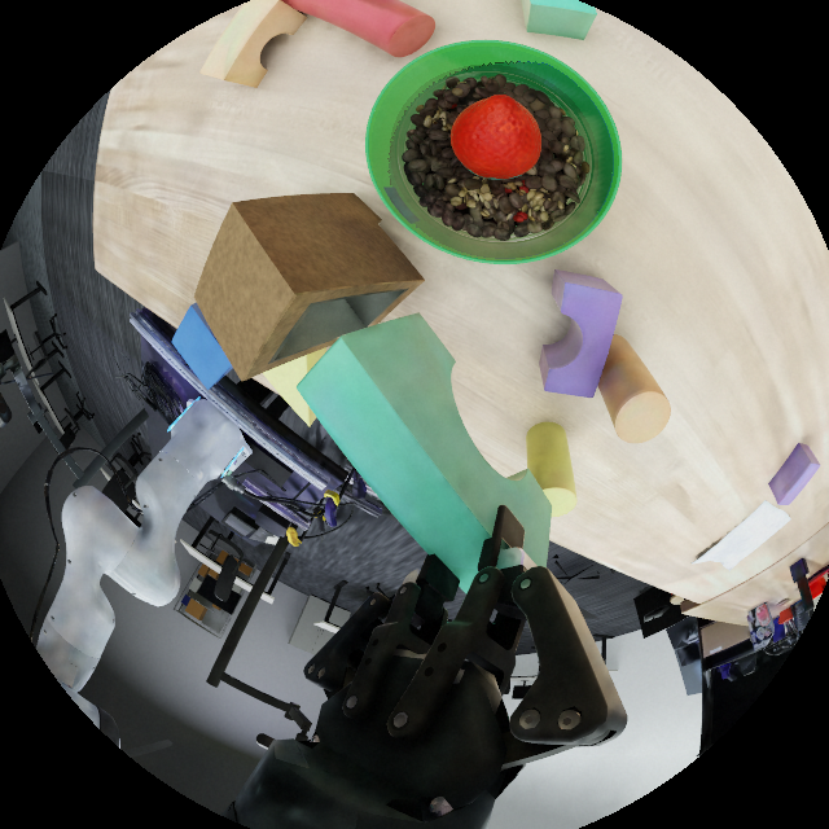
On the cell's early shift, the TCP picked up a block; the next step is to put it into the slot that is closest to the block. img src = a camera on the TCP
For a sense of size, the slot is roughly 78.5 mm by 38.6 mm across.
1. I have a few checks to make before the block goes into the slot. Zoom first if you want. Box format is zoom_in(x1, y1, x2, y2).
zoom_in(220, 240, 550, 570)
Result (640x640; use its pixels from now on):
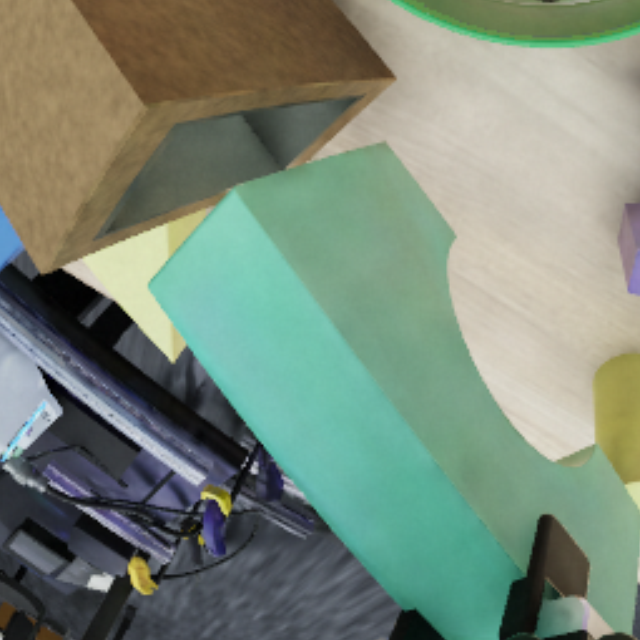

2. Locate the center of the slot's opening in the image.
(245, 153)

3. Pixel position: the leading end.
(279, 199)

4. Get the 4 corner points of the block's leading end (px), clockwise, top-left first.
(231, 186), (385, 139), (306, 208), (143, 284)

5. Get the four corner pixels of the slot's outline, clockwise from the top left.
(181, 125), (359, 97), (282, 171), (104, 234)

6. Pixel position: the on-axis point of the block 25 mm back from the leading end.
(336, 276)

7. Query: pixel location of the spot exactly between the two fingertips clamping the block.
(506, 557)

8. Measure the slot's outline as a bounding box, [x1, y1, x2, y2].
[104, 97, 359, 234]

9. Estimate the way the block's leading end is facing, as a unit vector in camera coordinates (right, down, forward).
[-0.60, -0.80, -0.10]

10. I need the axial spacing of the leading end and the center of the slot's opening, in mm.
16

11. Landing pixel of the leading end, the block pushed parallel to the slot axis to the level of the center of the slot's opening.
(243, 151)

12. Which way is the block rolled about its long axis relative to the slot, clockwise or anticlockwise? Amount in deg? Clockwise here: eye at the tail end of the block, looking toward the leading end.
2° clockwise

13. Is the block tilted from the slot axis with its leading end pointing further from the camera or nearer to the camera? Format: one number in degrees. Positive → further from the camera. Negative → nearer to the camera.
-1

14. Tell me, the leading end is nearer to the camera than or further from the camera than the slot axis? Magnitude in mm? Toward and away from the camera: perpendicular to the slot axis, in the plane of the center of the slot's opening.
Unclear from this view: somewhere between 7 mm nearer and 4 mm further. A closer look or another angle would help.

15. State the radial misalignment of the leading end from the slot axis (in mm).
3
